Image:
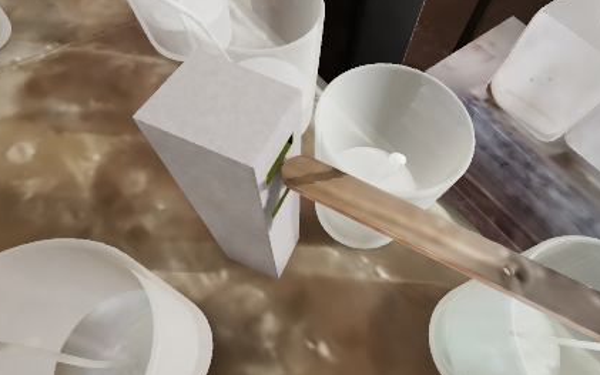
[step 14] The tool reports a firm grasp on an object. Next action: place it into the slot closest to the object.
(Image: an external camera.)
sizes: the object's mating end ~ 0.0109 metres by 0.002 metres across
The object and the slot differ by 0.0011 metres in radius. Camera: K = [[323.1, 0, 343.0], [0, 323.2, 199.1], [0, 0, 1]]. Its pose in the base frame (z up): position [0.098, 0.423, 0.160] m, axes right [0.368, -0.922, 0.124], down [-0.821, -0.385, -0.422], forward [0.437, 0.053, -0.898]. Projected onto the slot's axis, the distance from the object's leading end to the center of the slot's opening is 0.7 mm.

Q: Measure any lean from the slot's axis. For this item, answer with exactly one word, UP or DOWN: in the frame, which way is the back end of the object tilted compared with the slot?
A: DOWN

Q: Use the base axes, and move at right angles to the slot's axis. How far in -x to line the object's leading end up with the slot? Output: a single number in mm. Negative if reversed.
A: 0.1

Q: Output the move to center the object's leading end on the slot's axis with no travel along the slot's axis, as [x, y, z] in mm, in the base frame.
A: [-0.1, 0.0, 2.5]

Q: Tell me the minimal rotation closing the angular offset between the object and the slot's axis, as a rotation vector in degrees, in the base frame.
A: [3, 0, 5]

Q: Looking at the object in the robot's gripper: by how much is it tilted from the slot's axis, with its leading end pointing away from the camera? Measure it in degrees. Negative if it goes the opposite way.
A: 5

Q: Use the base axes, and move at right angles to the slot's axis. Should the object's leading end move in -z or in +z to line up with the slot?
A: +z

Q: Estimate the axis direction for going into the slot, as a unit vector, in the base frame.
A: [0.00, 1.00, 0.00]

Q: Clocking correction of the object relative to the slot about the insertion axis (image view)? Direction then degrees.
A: CCW 8 deg

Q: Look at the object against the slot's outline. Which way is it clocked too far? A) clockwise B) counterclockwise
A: A

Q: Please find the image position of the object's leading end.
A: (283, 164)

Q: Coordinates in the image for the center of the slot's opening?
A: (280, 158)

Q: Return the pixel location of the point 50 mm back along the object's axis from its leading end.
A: (471, 254)

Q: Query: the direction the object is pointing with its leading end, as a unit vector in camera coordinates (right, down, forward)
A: [-0.89, -0.43, 0.14]

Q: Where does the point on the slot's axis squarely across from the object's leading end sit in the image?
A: (283, 159)

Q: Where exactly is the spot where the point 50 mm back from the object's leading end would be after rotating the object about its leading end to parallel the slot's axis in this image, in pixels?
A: (470, 242)
